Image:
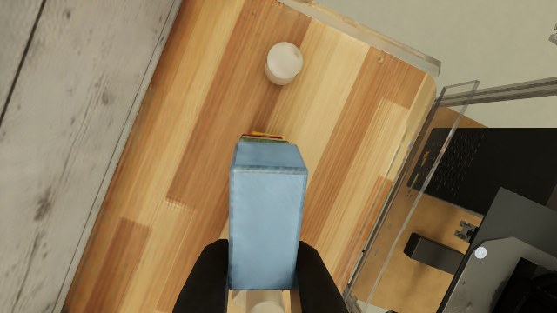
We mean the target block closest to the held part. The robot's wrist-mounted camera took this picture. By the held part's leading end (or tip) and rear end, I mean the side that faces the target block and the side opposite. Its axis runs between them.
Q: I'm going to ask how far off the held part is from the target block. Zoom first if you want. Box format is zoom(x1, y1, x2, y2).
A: zoom(180, 70, 410, 300)
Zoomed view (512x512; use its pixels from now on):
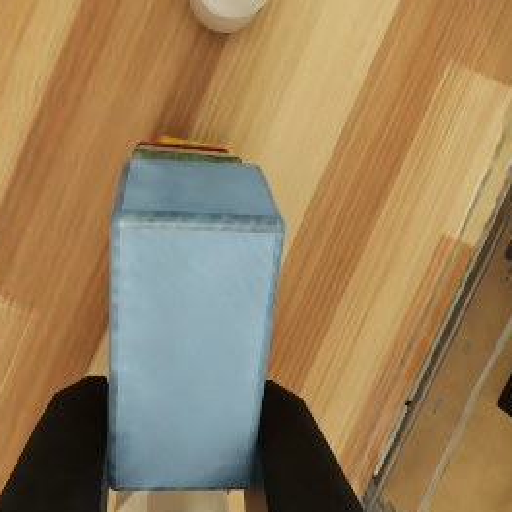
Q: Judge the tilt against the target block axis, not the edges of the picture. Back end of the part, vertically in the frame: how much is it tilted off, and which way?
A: 16°, down
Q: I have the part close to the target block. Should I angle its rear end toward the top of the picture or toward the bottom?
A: Top
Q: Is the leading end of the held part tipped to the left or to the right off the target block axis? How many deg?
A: right, 1°
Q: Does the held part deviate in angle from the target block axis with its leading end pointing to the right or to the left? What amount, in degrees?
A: right, 1°
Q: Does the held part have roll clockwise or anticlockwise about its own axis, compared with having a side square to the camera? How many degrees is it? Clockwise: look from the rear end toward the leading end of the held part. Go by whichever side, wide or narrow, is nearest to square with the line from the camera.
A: clockwise, 5°
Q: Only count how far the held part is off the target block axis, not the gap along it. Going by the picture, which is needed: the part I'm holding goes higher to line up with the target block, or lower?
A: lower
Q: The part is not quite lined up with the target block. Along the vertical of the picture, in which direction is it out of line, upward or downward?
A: Upward
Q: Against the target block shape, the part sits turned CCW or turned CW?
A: CCW
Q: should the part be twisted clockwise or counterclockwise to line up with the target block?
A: clockwise
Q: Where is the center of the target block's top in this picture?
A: [179, 265]
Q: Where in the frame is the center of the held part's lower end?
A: [184, 285]
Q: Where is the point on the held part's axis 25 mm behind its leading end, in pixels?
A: [187, 357]
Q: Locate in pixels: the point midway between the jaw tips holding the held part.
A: [179, 411]
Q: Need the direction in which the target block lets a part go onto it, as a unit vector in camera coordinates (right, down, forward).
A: [-0.10, -0.11, 0.99]
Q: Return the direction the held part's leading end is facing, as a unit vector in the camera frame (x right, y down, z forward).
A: [-0.08, -0.39, 0.92]
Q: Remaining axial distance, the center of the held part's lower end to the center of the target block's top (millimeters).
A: Can't tell exactly from nearly end-on: about 21 to 38 mm. A side view would help.
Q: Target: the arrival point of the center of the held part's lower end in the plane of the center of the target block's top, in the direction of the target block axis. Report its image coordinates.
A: [180, 258]
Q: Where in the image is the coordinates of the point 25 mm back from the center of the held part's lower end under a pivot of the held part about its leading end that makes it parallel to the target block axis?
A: [190, 322]
